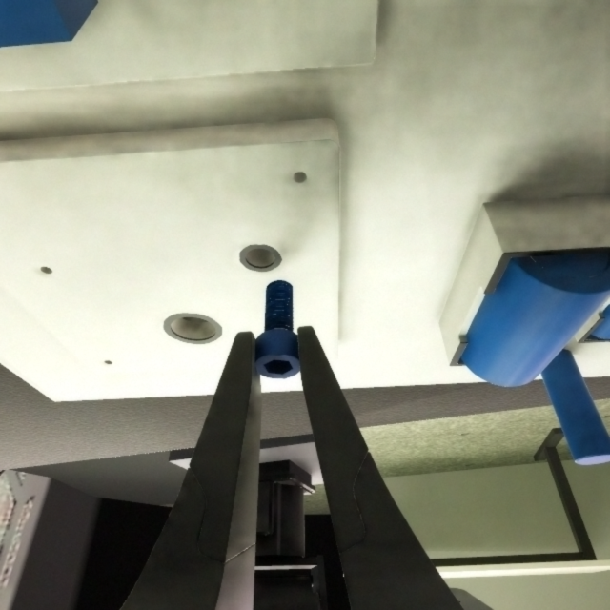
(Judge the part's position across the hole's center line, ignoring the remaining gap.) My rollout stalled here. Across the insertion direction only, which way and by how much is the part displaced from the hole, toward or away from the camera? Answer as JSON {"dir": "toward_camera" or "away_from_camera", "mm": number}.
{"dir": "away_from_camera", "mm": 3}
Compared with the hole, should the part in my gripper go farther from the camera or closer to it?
It should go closer to the camera.
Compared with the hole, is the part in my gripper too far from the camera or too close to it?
It's too far from the camera.
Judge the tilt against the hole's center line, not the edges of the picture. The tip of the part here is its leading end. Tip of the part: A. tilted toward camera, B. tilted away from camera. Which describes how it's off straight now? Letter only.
B
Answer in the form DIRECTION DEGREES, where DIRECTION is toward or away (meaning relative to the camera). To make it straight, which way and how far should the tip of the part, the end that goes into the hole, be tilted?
toward 5
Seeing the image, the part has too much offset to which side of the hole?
The right
